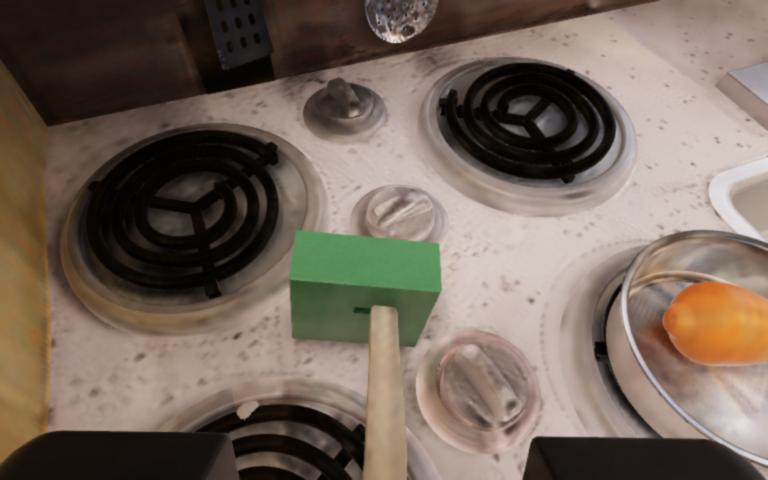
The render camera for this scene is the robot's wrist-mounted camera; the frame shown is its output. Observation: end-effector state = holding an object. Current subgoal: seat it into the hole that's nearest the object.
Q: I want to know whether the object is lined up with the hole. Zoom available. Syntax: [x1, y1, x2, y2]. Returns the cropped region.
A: [330, 240, 490, 400]
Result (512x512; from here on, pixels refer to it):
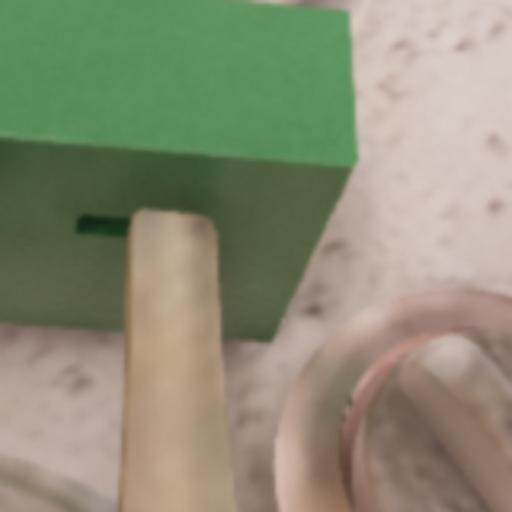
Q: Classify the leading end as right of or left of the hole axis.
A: Right
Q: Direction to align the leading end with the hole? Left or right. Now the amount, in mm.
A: Left, 5.6 mm
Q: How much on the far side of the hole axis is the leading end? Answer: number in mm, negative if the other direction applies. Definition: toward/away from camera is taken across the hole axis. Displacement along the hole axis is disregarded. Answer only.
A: -7.0
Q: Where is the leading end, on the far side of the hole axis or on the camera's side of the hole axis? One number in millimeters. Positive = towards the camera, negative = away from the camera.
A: 7.0
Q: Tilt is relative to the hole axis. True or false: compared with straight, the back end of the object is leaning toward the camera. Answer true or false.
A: true
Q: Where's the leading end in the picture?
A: (171, 219)
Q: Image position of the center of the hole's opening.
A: (126, 228)
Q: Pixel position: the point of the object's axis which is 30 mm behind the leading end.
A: (168, 447)
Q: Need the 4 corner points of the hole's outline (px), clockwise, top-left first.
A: (78, 214), (178, 222), (173, 241), (74, 233)
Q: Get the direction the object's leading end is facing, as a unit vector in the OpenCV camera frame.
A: [0.01, -0.73, 0.68]
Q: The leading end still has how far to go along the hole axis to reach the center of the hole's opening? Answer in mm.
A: 2.2 mm
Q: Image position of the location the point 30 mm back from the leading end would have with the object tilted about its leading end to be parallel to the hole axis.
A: (166, 461)
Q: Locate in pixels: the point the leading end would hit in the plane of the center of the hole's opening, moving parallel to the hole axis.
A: (172, 203)
